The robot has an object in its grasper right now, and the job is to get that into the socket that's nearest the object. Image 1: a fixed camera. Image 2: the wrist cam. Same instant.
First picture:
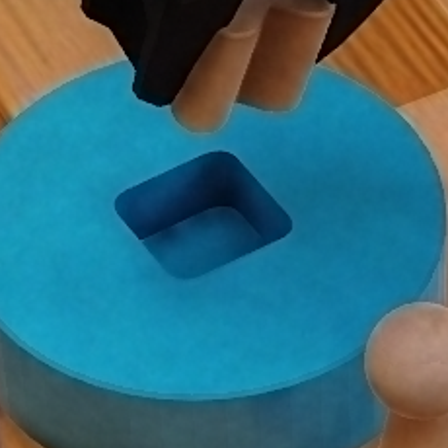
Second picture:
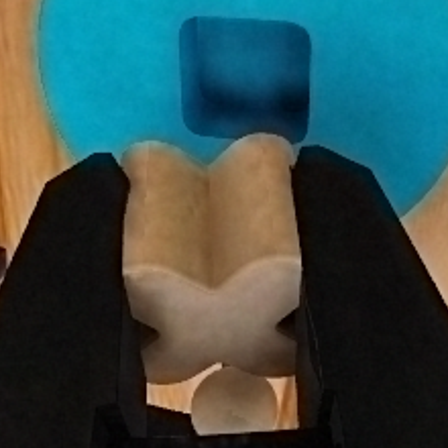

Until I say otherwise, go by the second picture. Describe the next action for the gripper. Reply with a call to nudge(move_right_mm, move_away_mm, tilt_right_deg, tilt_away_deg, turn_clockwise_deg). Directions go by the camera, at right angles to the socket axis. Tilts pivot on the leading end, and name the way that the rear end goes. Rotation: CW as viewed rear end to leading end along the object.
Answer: nudge(-2.7, -2.5, -17, -3, 2)

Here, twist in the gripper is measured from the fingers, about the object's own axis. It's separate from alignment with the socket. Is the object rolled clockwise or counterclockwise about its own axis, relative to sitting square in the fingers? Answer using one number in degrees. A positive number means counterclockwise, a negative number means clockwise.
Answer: +1
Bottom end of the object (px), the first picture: (210, 72)
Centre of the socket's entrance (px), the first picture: (202, 214)
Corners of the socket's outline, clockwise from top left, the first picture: (105, 199), (224, 143), (300, 229), (179, 287)
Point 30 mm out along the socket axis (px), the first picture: (195, 99)
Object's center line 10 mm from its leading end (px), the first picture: (224, 33)
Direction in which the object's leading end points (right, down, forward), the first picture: [-0.25, 0.64, 0.73]
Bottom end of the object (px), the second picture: (210, 203)
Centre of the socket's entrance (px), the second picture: (244, 82)
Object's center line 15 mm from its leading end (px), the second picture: (214, 275)
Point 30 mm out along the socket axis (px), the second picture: (211, 156)
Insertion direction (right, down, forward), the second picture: [0.24, -0.40, 0.88]
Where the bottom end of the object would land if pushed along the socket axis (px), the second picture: (252, 97)
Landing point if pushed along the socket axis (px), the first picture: (219, 221)

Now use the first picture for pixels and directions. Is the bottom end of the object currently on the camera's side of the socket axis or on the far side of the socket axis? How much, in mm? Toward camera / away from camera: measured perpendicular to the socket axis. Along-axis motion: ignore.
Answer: 2.1 mm to the camera's side
